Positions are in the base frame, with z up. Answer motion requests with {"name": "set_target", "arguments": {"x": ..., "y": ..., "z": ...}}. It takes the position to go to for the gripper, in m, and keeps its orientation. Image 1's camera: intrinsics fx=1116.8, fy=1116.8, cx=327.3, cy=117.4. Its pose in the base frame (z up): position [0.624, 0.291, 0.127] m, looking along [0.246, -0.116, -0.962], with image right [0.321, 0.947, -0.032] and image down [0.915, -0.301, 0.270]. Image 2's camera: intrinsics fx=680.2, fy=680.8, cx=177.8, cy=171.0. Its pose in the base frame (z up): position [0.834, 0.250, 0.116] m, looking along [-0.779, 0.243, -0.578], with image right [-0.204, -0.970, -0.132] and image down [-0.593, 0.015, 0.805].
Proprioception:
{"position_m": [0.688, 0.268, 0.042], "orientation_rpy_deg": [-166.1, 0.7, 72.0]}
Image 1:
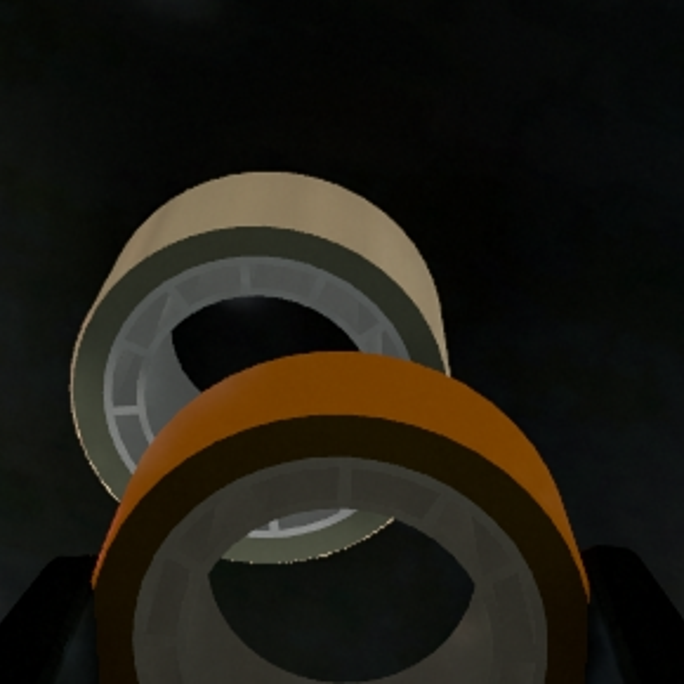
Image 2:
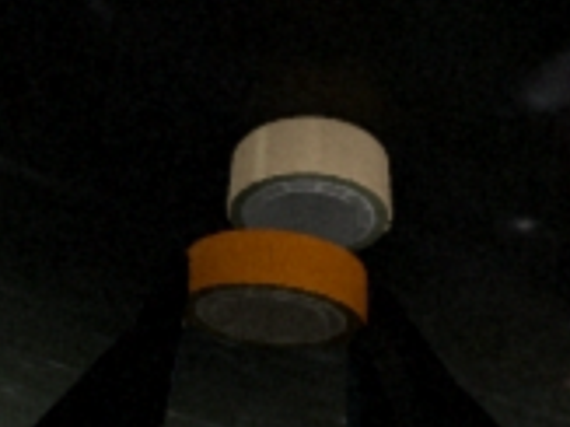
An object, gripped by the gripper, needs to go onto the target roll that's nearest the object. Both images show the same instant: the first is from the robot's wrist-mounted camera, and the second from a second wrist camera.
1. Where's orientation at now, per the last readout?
[-166.1, 0.7, 72.0]
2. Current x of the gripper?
0.688 m
